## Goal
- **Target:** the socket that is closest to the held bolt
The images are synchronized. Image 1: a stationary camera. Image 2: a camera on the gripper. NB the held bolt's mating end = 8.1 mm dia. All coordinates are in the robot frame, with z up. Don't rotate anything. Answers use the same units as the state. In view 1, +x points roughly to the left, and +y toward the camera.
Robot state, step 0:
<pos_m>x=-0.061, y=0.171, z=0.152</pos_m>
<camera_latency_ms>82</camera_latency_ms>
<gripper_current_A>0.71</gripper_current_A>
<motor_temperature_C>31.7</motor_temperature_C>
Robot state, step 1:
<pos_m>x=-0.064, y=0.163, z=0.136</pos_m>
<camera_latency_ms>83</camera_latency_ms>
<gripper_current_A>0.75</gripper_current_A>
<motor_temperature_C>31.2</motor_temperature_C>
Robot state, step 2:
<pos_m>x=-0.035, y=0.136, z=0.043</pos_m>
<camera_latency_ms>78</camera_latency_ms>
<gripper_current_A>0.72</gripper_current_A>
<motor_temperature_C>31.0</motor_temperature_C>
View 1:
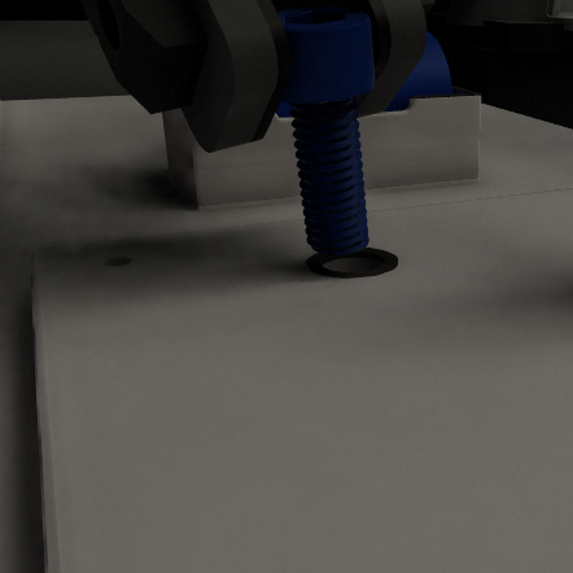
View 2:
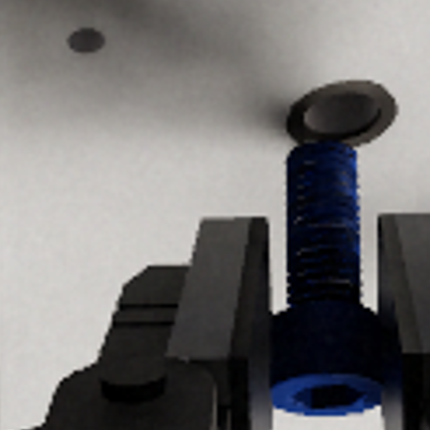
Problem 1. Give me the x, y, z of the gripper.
x=-0.035, y=0.136, z=0.043
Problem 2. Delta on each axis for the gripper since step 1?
x=0.029, y=-0.027, z=-0.093
